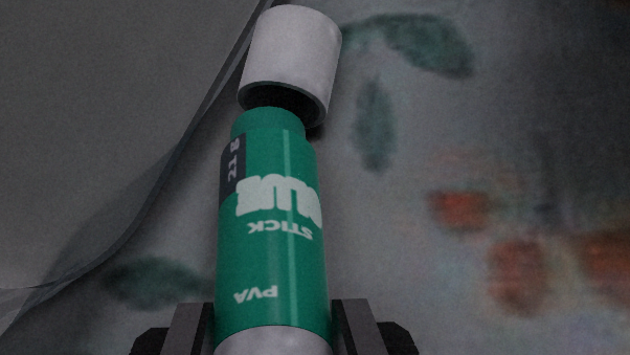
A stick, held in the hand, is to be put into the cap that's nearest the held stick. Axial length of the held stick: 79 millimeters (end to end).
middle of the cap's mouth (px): (281, 106)
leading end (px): (267, 134)
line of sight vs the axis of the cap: 61.0°
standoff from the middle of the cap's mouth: 8.9 mm
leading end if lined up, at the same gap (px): (274, 135)
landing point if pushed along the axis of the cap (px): (275, 104)
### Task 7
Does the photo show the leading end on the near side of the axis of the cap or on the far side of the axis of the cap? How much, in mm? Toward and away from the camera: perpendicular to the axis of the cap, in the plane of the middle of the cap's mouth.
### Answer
0.0 mm
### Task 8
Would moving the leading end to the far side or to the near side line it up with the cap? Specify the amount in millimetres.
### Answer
0.0 mm
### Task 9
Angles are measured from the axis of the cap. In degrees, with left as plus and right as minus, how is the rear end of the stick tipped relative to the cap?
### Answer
-10.4°
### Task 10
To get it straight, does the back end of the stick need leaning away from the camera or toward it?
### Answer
Away from the camera
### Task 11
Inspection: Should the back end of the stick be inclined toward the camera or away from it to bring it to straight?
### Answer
The back end should be inclined 21.0° away from the camera.
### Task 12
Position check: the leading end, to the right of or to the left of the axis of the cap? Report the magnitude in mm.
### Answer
left, 1.7 mm
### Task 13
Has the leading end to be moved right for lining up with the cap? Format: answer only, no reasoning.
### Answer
yes
